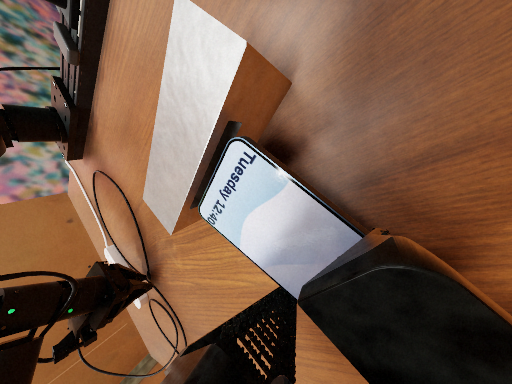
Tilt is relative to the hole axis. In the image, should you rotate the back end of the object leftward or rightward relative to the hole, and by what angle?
Leftward, 6°
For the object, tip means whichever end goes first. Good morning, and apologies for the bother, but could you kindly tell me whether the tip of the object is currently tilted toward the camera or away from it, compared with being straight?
Toward
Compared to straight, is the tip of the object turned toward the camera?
Yes
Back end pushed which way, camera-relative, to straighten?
Toward the camera.
